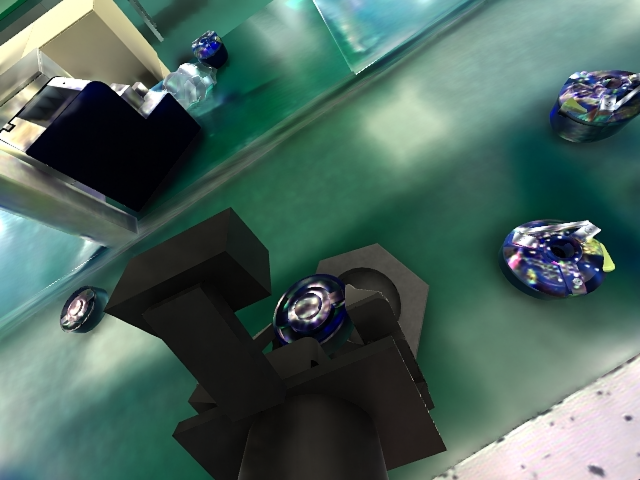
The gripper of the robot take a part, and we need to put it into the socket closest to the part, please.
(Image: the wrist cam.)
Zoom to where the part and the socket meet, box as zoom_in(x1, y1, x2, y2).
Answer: zoom_in(200, 200, 460, 460)
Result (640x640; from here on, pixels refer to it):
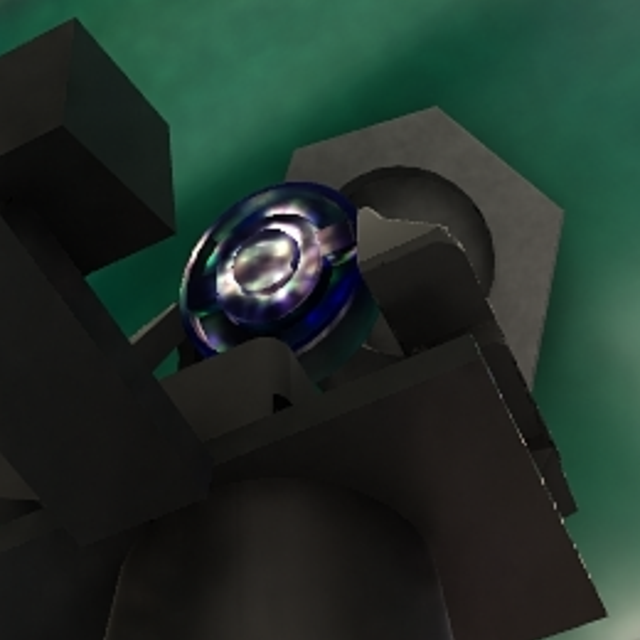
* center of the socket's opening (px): x=397, y=255
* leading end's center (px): x=293, y=293
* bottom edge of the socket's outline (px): x=404, y=356
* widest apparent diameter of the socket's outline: 191 px
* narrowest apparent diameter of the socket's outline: 185 px
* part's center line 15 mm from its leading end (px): x=274, y=270

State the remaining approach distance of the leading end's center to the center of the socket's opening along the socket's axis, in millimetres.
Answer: Hard to tell when looking along the axis: probably 11 to 35 mm. A look from the side would help.
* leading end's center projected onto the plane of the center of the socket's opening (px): x=315, y=301

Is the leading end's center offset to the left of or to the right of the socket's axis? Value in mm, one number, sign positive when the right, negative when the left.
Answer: -31

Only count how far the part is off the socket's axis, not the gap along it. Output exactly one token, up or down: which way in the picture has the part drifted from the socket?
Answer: down

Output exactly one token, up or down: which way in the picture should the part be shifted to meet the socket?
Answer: up

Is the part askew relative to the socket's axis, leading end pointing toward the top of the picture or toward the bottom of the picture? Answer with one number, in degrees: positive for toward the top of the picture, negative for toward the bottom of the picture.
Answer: -21

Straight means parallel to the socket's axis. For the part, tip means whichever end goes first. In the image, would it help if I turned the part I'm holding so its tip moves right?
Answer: No
